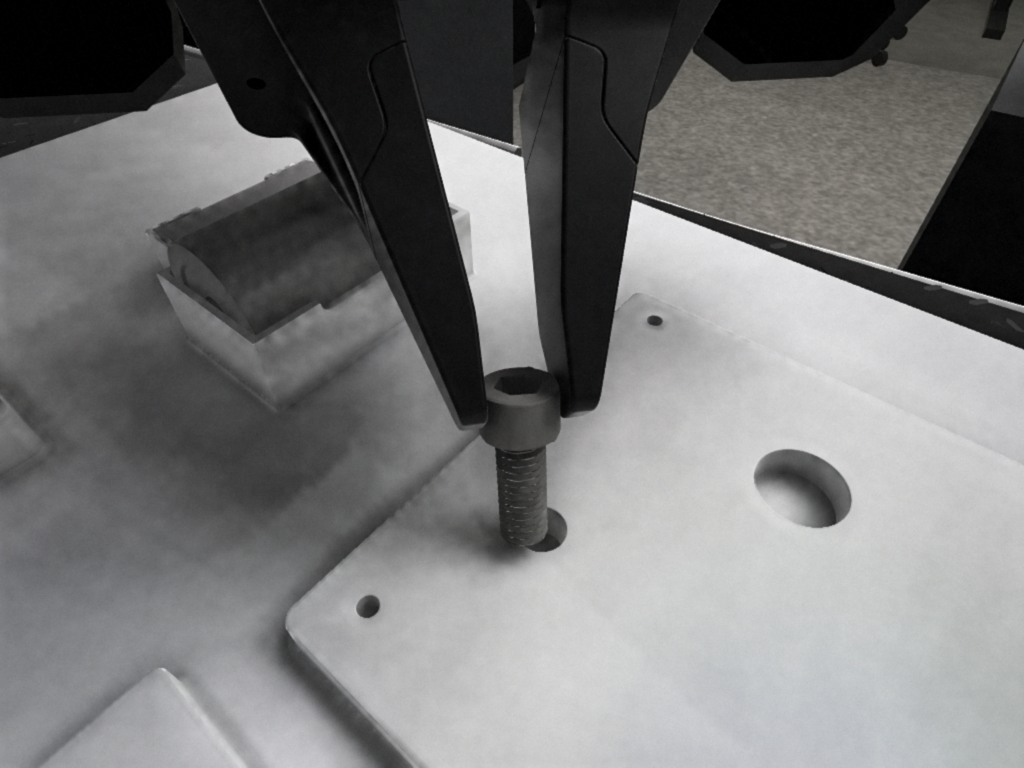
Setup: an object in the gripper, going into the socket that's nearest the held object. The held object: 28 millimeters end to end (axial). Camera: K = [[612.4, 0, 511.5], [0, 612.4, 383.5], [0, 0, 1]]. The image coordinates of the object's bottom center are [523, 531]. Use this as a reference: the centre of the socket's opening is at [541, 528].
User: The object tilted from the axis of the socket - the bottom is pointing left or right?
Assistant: right
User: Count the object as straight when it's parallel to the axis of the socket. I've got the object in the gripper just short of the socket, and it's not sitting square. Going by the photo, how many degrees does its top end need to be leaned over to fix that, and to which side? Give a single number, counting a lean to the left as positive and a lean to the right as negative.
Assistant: -3°
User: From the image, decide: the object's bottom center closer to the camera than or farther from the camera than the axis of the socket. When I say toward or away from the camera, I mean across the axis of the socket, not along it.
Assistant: closer
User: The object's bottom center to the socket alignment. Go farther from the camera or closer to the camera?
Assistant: farther
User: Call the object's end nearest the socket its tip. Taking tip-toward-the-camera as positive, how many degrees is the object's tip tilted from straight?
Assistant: 20 degrees
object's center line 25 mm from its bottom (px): [518, 403]
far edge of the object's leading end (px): [525, 516]
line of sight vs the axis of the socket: 30 deg
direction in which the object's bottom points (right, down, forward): [0.04, 0.89, 0.45]
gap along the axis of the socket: 3 mm
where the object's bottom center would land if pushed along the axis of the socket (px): [523, 540]
